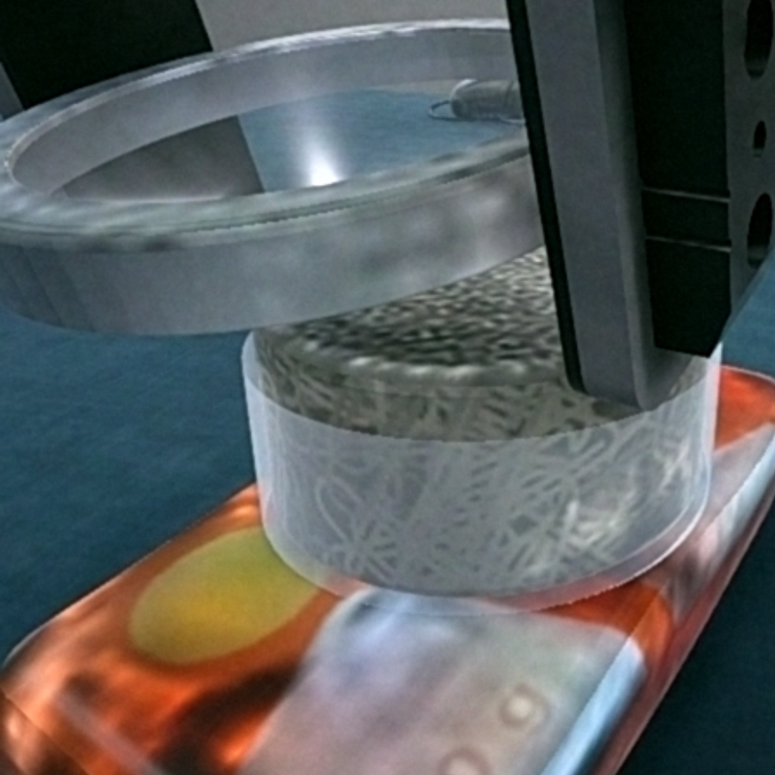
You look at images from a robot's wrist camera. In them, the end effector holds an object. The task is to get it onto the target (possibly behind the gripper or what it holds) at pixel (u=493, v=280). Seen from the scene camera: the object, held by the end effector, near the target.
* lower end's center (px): (349, 165)
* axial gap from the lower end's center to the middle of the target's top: 17 mm
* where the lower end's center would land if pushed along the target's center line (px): (362, 321)

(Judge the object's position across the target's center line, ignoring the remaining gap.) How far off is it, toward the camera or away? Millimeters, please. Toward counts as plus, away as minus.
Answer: +12 mm

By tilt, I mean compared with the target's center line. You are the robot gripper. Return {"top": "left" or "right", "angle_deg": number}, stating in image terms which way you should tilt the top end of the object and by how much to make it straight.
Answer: {"top": "right", "angle_deg": 9.4}

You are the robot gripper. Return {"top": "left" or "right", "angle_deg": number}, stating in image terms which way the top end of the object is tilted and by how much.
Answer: {"top": "left", "angle_deg": 9.4}

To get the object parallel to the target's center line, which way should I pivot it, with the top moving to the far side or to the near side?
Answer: far side

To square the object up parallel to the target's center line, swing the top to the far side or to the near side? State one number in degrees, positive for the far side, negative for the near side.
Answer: 9.3
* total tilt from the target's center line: 13.2 deg
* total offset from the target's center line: 19 mm
